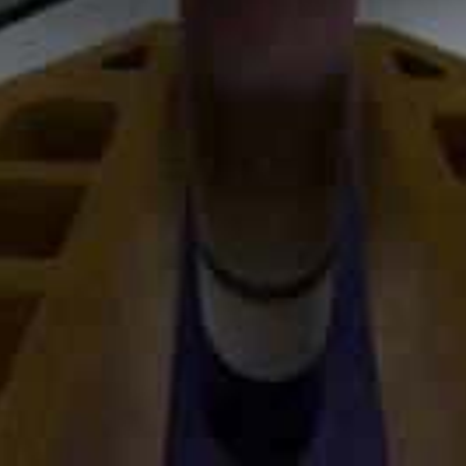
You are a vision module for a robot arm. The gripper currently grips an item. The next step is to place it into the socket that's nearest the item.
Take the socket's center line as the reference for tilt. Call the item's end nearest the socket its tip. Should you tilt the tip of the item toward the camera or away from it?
toward
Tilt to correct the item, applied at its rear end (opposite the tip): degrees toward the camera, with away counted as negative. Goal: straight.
-2°
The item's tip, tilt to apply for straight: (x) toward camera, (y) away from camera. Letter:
x
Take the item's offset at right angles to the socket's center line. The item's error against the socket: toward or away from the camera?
Away
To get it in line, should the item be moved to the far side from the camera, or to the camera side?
To the camera side, 2 mm.
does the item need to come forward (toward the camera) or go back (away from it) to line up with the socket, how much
forward, 2 mm
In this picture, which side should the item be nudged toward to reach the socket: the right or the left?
It should be nudged toward the right.
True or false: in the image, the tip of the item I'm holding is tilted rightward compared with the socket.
True
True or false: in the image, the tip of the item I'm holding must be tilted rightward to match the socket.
False
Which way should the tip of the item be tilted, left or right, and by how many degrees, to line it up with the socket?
Left, 4 degrees
